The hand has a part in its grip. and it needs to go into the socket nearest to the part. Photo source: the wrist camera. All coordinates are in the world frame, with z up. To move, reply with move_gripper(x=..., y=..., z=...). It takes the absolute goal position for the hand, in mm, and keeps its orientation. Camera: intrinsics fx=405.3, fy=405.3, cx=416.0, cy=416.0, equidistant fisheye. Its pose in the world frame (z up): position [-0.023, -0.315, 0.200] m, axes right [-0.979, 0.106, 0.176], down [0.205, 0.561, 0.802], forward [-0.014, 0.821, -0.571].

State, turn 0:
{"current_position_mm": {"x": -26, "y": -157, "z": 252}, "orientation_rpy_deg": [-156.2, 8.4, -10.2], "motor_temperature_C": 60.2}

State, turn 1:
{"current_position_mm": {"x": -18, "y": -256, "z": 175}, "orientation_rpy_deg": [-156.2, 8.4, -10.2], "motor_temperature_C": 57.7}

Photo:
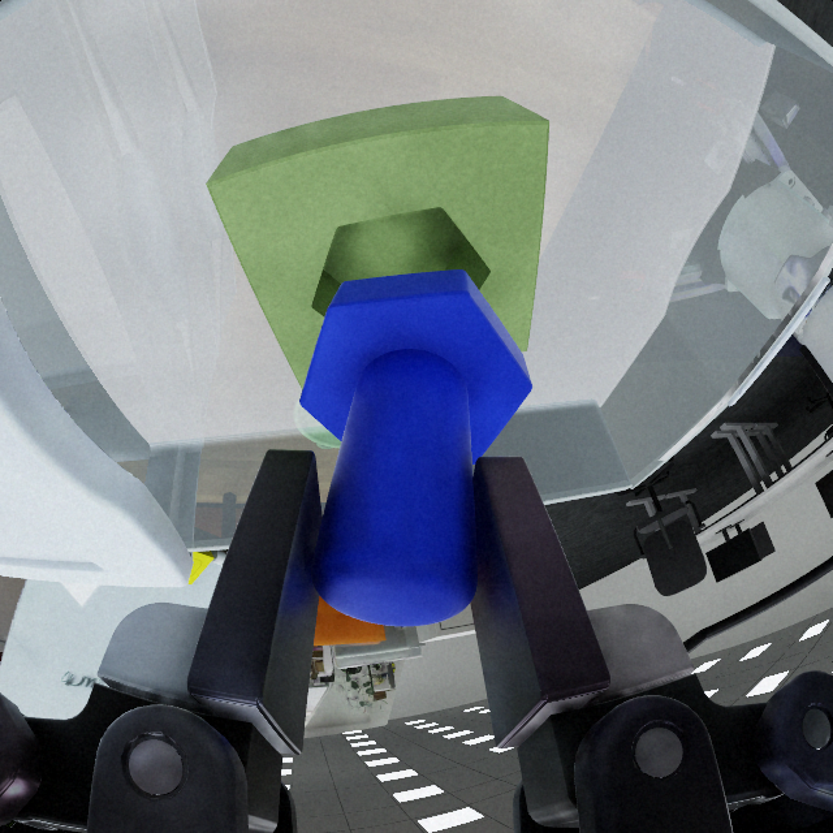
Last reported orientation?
[-156.2, 8.4, -10.2]

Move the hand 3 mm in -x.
move_gripper(x=-21, y=-256, z=175)

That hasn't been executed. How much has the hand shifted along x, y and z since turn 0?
{"x": 8, "y": -99, "z": -77}

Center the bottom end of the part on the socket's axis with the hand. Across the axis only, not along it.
move_gripper(x=-20, y=-253, z=175)
